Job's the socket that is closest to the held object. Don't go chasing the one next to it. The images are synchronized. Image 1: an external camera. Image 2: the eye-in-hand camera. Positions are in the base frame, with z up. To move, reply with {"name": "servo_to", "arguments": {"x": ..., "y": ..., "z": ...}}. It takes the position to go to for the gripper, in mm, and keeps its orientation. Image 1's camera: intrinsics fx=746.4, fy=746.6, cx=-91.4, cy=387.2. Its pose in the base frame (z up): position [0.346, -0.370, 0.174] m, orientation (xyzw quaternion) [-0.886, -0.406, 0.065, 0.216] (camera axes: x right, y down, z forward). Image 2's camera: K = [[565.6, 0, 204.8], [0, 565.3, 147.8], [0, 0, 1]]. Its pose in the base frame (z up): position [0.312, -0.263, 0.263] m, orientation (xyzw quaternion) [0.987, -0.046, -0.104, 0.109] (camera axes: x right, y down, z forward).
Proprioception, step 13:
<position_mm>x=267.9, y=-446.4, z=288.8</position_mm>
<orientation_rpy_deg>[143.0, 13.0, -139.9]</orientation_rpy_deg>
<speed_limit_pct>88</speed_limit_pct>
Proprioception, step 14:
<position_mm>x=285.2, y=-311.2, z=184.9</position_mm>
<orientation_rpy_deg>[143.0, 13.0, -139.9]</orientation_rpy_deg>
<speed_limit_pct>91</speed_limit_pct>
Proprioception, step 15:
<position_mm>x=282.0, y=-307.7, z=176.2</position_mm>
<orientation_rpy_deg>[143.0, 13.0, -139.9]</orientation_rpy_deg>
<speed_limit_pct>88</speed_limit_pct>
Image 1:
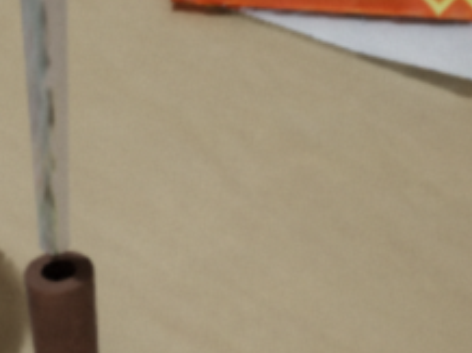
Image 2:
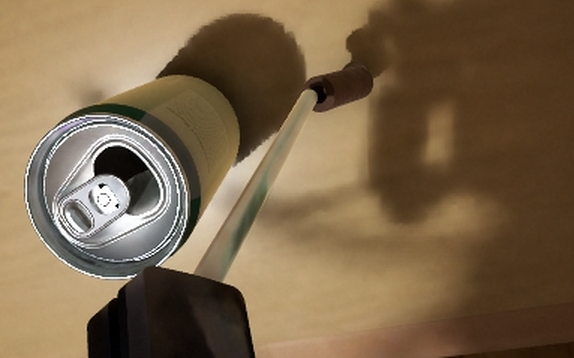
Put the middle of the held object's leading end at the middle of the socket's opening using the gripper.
{"name": "servo_to", "arguments": {"x": 285.0, "y": -307.8, "z": 170.5}}
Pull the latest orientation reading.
[143.0, 13.0, -139.9]
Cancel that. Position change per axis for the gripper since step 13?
x=14.1, y=138.7, z=-112.6
